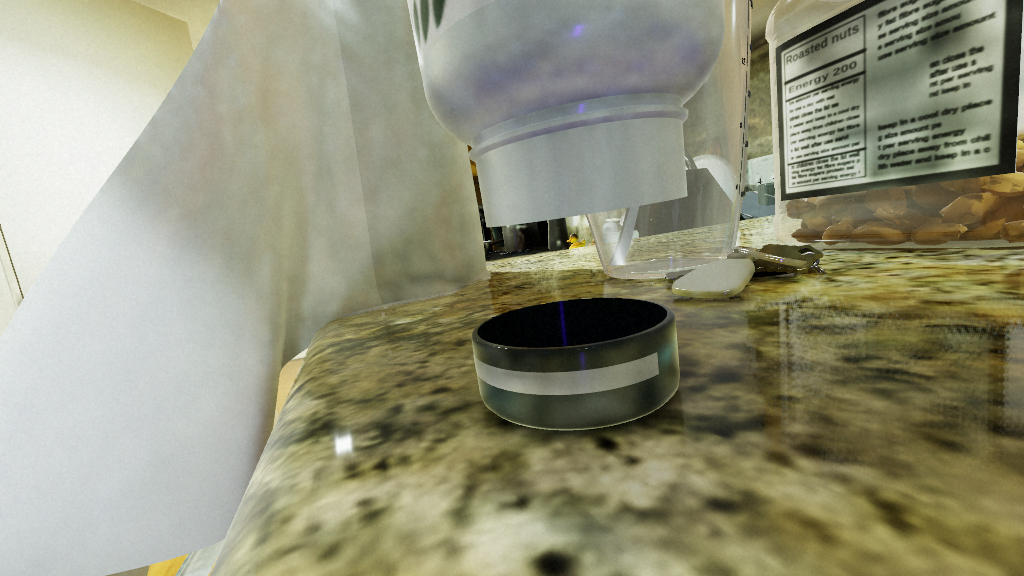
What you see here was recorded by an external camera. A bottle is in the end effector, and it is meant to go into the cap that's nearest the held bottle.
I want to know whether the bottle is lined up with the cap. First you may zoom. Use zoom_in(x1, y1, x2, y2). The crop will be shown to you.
zoom_in(300, 0, 860, 560)
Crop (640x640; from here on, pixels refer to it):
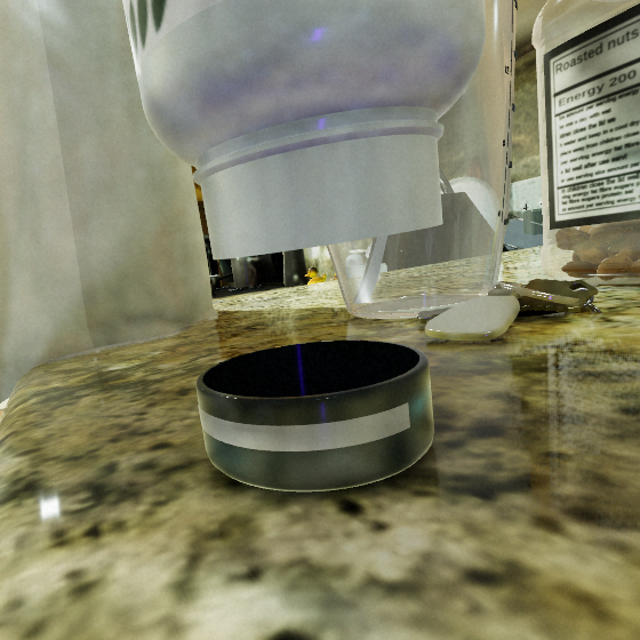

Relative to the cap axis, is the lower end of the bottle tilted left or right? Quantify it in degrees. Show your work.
Lower end at x=322, y=241
30 mm back along its center line: x=298, y=45
If it were straight, that would be at x=301, y=49
The difference has a component of 2.7 px left
At about 6.59 px/mm, that's 2.7 / 6.59 = 0.4 mm
Its top leans asin(0.4 / 30) = 1° that way, so its lower end points right
=> Right, 1°

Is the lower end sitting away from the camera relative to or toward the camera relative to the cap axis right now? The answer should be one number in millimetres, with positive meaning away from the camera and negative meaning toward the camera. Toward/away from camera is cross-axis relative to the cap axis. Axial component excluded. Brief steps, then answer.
Lower end at x=322, y=241, cap at x=306, y=363
Gap along the axis ≈ 20.6 mm
Pushed straight in, it lands at x=335, y=361
Its miss has a component of 1.1 px toward the camera
Scale that way ≈ 1.35 px/mm
Offset = 1.1 / 1.35 = 0.8 mm
=> -0.8

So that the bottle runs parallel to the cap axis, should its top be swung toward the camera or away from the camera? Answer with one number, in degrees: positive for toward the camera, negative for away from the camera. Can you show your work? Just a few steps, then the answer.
If it were straight, the bottle would be seen about 91° from end-on
It's seen about 88° from end-on
Its top leans 91 - 88 = 3° toward the camera, so its lower end points away from the camera
=> -3
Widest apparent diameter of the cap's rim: 217 px
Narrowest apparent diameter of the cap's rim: 52 px
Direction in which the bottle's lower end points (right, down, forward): [0.16, 0.97, 0.19]
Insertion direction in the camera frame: [0.14, 0.98, 0.14]
